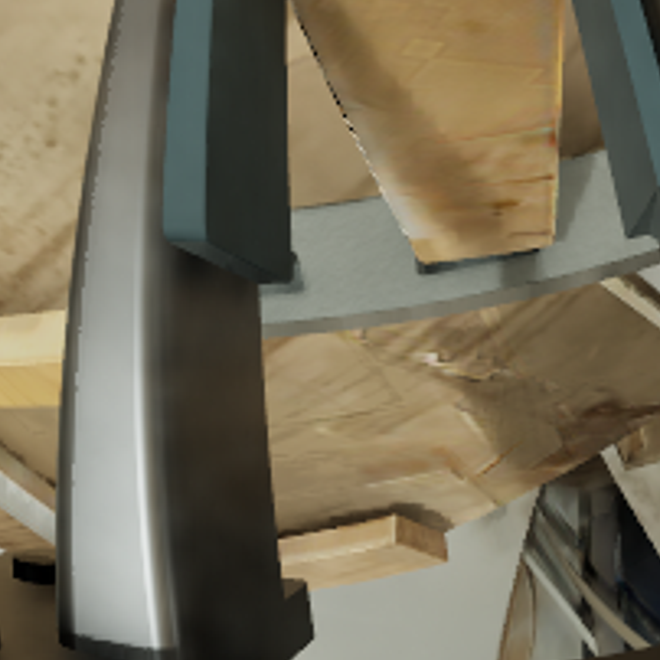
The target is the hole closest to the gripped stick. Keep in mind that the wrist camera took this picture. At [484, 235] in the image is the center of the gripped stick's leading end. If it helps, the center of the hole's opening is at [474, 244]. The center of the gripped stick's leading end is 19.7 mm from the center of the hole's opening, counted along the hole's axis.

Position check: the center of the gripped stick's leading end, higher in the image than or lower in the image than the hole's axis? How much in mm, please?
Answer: lower, 1.0 mm
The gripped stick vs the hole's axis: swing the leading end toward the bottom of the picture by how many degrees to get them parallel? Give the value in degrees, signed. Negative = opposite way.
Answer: -5
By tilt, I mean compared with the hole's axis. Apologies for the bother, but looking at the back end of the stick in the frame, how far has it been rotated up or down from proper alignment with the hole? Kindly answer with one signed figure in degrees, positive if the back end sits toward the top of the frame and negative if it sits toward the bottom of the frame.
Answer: +5°
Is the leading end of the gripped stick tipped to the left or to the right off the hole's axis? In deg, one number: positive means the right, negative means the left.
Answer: 0
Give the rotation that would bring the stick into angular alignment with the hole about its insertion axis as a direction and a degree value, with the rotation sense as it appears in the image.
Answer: anticlockwise 4 deg
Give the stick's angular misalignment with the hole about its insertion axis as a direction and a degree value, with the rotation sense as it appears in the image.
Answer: clockwise 4 deg
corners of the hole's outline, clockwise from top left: [409, 234], [530, 210], [541, 251], [417, 276]
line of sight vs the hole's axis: 10°
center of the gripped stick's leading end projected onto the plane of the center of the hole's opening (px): [488, 247]
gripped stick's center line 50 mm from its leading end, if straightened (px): [469, 188]
